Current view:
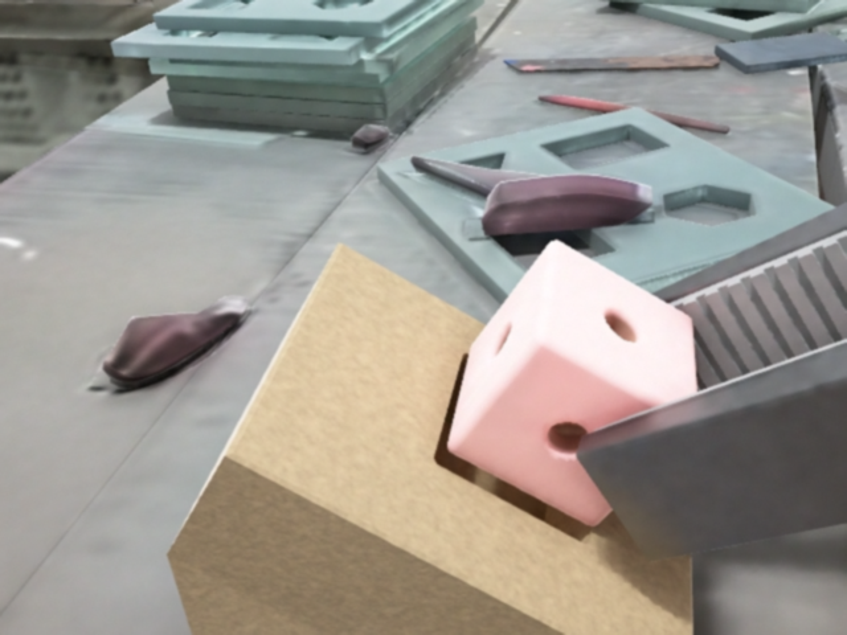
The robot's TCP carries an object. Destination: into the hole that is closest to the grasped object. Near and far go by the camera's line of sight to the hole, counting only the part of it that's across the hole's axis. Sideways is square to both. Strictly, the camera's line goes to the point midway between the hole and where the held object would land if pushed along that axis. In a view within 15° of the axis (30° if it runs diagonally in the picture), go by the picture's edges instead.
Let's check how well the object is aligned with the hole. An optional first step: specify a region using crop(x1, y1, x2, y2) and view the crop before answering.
crop(340, 305, 670, 635)
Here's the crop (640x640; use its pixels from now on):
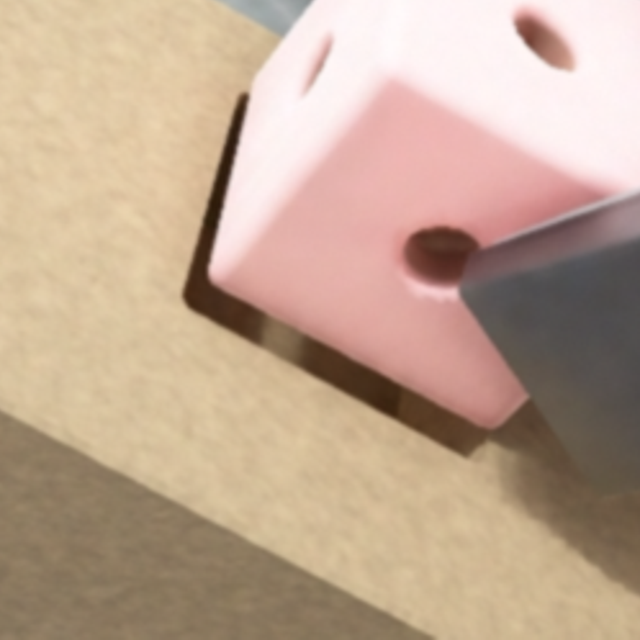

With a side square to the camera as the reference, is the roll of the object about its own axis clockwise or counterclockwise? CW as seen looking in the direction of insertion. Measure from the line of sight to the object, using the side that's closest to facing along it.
Counterclockwise

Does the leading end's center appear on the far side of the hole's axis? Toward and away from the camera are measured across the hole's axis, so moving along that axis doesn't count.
Yes

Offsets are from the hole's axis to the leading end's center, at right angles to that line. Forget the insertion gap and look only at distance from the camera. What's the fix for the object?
Move it toward the camera.
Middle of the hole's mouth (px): (355,267)
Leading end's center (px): (364,249)
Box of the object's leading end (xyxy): [201, 79, 504, 439]
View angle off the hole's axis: 52 degrees
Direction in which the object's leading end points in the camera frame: [-0.46, 0.67, 0.58]
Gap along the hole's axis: 0.3 mm
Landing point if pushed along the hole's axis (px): (363,251)
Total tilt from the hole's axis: 1 degree
